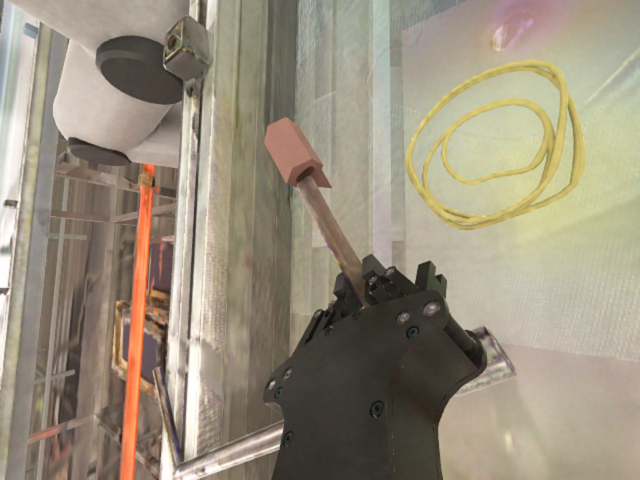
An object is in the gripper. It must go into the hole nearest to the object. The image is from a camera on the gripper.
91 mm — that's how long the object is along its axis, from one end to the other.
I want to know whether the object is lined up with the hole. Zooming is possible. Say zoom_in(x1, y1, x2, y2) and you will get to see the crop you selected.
zoom_in(270, 150, 370, 250)
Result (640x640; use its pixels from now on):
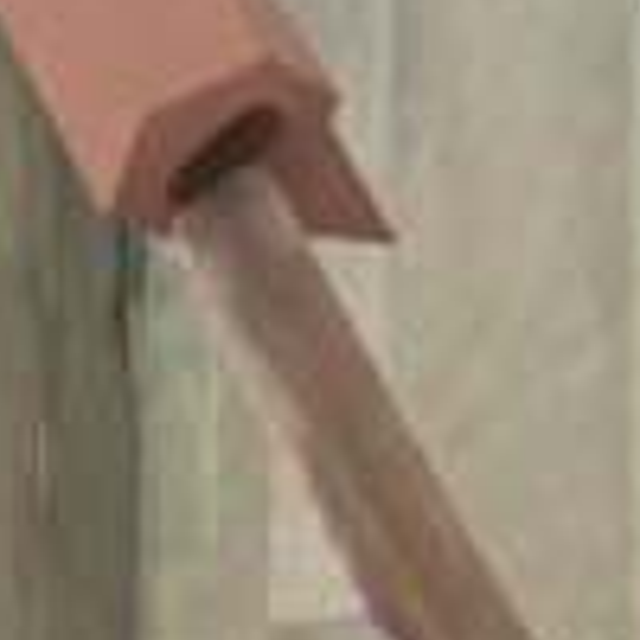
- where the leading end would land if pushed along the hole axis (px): [211, 194]
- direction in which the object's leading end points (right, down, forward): [-0.48, -0.85, 0.22]
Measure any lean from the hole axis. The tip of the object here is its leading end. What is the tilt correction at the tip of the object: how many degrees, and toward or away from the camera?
9° away from the camera
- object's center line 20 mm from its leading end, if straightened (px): [300, 348]
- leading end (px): [214, 198]
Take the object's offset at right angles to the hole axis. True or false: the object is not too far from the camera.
False
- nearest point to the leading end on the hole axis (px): [227, 162]
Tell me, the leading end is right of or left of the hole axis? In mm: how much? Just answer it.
2.9 mm left
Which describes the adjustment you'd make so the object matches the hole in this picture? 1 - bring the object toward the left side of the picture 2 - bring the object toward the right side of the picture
2
